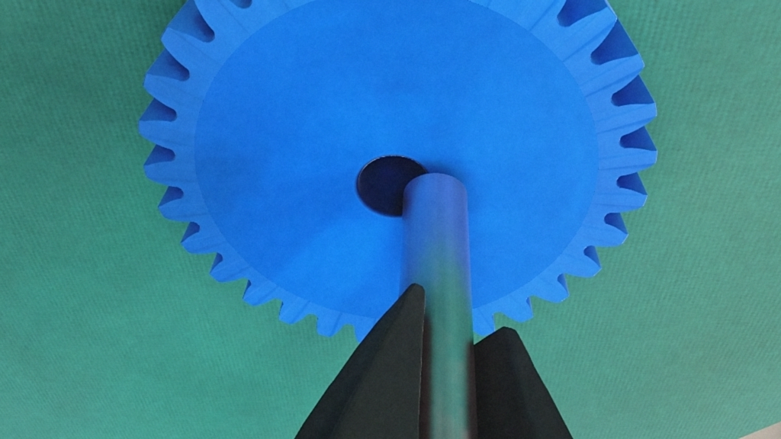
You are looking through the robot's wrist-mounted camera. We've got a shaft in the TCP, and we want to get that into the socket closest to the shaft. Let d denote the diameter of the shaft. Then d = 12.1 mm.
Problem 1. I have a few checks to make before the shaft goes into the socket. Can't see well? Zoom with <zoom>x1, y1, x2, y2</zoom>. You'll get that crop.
<zoom>260, 89, 610, 439</zoom>
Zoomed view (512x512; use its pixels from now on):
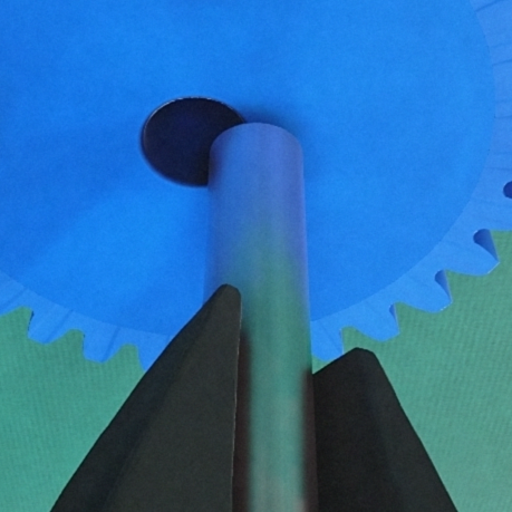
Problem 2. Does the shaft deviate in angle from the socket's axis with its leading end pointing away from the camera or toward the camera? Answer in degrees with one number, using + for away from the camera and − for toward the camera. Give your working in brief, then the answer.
If it were straight, the shaft would be seen about 37° from end-on
It's seen about 47° from end-on
Its tail end leans 47 - 37 = 10° away from the camera, so its leading end points toward the camera
So: -10
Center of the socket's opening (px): (196, 143)
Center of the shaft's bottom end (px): (255, 153)
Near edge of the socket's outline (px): (195, 99)
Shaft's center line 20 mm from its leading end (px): (255, 279)
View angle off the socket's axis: 37°
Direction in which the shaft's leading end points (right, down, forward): [0.05, -0.76, 0.65]
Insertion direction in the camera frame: [0.04, -0.64, 0.77]
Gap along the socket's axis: 1.9 mm
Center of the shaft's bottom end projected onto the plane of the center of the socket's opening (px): (255, 144)
